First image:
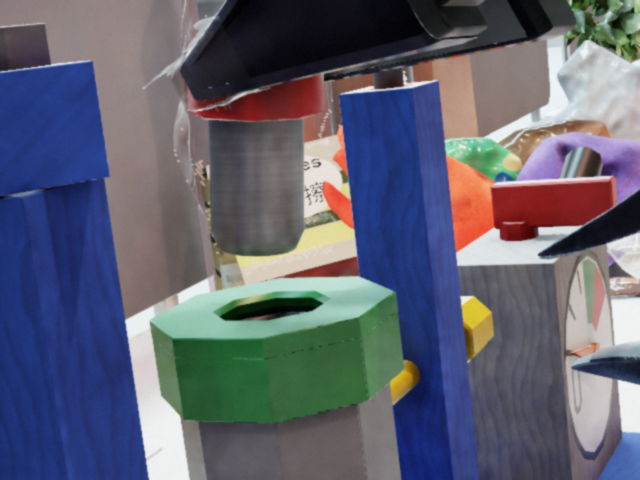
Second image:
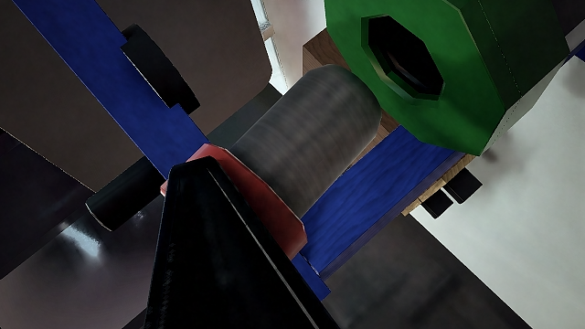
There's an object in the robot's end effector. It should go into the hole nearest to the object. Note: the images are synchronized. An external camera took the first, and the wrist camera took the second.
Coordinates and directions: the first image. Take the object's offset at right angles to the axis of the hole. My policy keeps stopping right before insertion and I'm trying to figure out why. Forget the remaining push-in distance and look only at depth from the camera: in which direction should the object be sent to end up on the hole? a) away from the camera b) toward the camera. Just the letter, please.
b
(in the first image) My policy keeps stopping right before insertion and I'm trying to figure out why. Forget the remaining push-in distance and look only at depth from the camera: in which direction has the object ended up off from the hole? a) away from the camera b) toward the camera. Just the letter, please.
a
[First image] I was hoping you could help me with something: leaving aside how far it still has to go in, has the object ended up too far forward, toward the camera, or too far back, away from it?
back
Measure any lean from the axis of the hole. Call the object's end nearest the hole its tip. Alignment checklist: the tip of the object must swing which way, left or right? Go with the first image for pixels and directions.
right
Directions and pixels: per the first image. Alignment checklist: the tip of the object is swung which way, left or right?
left
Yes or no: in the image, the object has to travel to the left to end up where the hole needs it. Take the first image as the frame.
No
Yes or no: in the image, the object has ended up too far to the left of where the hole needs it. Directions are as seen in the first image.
Yes
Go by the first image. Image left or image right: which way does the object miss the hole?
Image left
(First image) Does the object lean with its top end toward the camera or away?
toward
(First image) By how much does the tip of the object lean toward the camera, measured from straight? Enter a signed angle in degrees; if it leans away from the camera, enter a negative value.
-3°
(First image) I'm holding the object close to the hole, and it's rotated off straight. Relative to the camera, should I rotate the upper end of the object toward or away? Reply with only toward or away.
away
